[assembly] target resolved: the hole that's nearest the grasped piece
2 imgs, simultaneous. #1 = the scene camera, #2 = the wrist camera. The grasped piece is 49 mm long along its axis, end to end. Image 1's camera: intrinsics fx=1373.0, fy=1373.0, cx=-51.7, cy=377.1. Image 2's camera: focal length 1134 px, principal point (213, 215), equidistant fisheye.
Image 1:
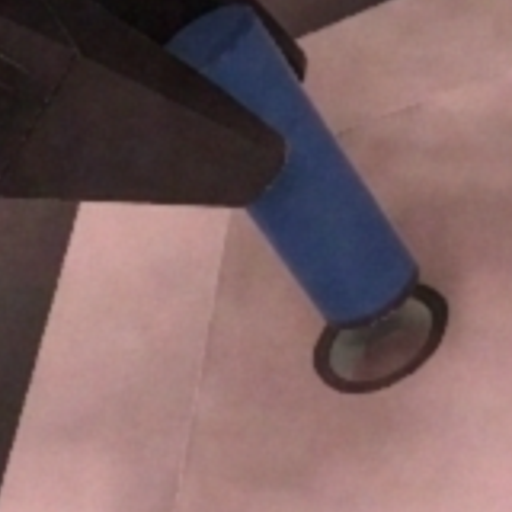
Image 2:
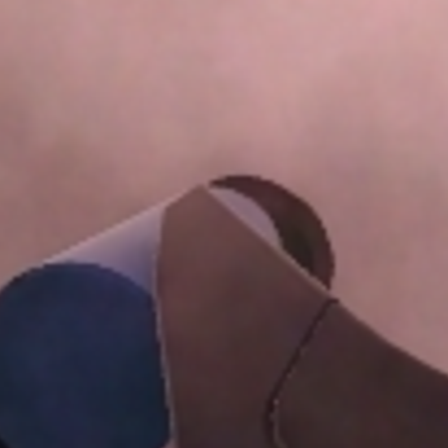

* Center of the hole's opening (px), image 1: (378, 337)
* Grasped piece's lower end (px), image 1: (370, 292)
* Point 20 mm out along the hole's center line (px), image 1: (317, 254)
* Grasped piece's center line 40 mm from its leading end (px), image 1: (236, 94)
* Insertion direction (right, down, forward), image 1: [0.61, 0.60, 0.52]
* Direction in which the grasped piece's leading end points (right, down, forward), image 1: [0.60, 0.65, 0.46]
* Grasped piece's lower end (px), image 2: (212, 258)
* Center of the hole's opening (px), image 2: (242, 268)
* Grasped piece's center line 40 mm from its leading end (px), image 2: (109, 344)
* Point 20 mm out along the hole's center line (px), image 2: (218, 292)
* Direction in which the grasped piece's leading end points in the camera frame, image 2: [0.20, -0.13, 0.97]
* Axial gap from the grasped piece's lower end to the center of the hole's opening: 9.0 mm
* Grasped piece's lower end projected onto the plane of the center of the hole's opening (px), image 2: (223, 250)
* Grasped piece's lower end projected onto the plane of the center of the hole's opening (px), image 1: (397, 329)
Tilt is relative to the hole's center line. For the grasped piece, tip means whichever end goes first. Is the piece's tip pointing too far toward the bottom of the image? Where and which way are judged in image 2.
No
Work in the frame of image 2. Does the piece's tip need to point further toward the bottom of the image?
Yes
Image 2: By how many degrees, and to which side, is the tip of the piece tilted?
3° to the right
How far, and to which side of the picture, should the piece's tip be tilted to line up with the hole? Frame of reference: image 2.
3° to the left
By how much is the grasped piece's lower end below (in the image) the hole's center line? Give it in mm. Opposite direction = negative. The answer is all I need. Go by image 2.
-2.2
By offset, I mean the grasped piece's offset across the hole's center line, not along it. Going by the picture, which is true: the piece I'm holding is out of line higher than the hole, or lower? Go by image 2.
higher
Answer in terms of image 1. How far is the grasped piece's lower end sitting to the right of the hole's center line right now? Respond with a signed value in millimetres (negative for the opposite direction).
+3.0
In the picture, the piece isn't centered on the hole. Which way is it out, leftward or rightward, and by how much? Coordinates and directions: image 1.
Rightward, 3.0 mm
